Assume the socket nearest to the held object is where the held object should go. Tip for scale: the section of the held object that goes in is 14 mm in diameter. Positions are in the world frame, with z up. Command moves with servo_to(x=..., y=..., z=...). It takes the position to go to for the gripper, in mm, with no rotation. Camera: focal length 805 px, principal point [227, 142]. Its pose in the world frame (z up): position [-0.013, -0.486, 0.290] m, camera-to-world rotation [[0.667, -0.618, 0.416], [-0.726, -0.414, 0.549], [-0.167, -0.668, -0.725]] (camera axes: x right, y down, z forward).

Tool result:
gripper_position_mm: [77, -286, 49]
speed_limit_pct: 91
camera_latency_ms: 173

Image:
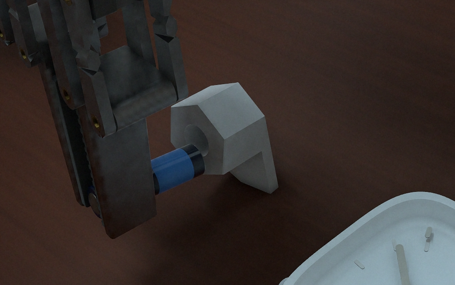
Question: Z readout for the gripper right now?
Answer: 49

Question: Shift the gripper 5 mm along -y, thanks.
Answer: servo_to(x=77, y=-291, z=49)

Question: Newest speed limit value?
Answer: 91%

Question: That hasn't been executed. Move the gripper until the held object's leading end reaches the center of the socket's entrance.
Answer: servo_to(x=85, y=-276, z=47)
